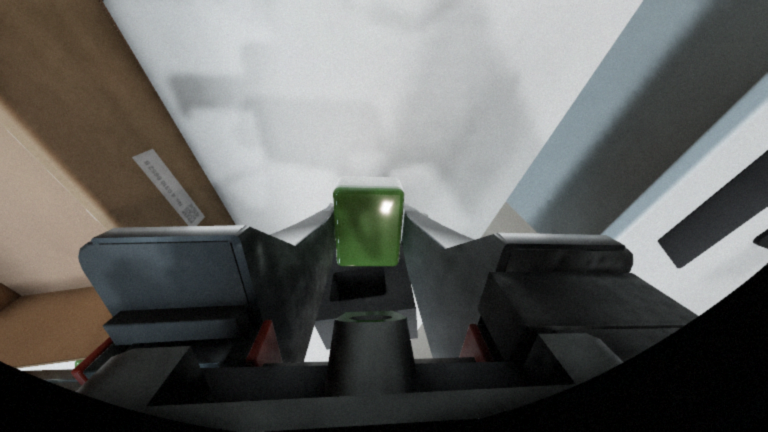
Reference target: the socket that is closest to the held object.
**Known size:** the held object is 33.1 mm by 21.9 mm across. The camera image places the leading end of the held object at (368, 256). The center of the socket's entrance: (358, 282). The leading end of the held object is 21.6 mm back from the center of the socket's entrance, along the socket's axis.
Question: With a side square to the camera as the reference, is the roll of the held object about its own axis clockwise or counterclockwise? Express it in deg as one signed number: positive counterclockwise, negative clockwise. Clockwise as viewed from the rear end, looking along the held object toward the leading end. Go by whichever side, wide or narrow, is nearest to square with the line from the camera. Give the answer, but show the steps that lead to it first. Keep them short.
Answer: Across its leading end, its midline runs from (339, 255) to (395, 256)
Square to the camera, that would run from (339, 255) to (395, 256)
So it's rolled about 0°
=> 0
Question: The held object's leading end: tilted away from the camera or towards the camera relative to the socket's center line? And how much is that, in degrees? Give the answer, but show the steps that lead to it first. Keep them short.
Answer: If it were straight, the held object would be seen about 47° from end-on
It's seen about 54° from end-on
Its rear end leans 54 - 47 = 7° away from the camera, so its leading end points towards the camera
=> Towards, 7 deg
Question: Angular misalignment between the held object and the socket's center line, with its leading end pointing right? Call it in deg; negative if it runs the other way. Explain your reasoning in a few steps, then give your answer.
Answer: Leading end at (368, 256)
30 mm back along its center line: (368, 208)
If it were straight, that would be at (359, 212)
The difference has a component of 11.0 px right
At about 1.97 px/mm, that's 11.0 / 1.97 = 5.6 mm
Its rear end leans asin(5.6 / 30) = 11° that way, so its leading end points left
=> -11
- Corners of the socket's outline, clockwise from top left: (333, 272), (383, 265), (386, 294), (328, 302)
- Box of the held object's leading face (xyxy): [337, 245, 397, 268]
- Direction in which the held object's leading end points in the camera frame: [-0.04, 0.90, 0.43]
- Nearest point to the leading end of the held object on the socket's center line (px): (351, 258)
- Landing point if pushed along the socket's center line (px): (373, 280)
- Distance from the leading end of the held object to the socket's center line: 9.6 mm
